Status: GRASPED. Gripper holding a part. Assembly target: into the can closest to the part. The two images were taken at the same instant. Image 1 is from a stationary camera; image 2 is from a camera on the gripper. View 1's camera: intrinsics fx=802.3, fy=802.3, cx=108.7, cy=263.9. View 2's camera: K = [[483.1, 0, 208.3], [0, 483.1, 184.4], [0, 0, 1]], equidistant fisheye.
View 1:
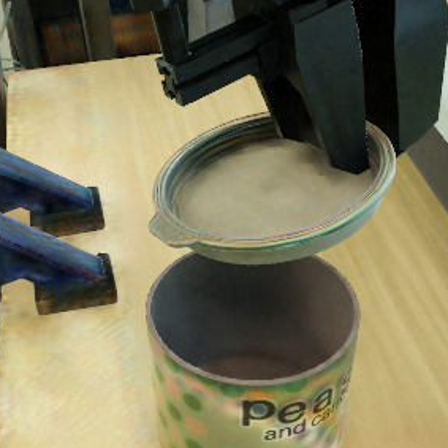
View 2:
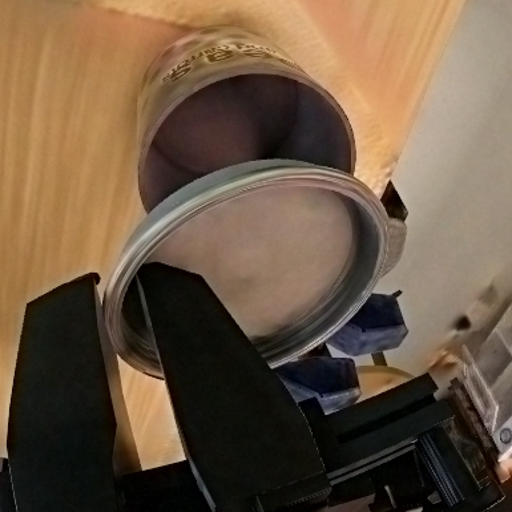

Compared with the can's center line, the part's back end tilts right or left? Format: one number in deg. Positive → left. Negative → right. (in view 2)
-7

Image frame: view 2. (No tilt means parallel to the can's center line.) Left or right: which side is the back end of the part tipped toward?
Right

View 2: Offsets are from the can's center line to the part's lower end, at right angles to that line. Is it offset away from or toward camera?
Away

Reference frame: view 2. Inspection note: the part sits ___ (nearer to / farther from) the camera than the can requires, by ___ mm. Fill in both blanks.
Farther from, 1 mm

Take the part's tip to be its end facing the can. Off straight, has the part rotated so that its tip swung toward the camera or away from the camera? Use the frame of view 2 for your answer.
Toward the camera

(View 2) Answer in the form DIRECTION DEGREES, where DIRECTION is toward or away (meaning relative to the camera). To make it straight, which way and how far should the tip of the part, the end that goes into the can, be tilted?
away 8
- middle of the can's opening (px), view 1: (250, 304)
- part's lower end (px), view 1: (273, 197)
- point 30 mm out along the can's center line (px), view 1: (252, 224)
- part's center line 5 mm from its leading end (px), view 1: (270, 182)
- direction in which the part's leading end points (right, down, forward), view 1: [0.27, 0.76, 0.59]
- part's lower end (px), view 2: (244, 269)
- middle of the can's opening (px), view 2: (251, 176)
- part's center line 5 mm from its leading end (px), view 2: (251, 285)
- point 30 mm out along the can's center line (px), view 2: (278, 241)
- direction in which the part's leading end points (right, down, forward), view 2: [-0.28, -0.57, 0.77]
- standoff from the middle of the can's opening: 34 mm
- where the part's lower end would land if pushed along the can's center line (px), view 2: (221, 191)
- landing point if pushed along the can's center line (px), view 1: (269, 287)

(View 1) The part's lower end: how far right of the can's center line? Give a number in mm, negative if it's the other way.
5

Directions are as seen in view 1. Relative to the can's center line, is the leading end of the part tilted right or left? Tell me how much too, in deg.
right, 11 degrees

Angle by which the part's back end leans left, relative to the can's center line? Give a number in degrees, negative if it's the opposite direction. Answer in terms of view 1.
11
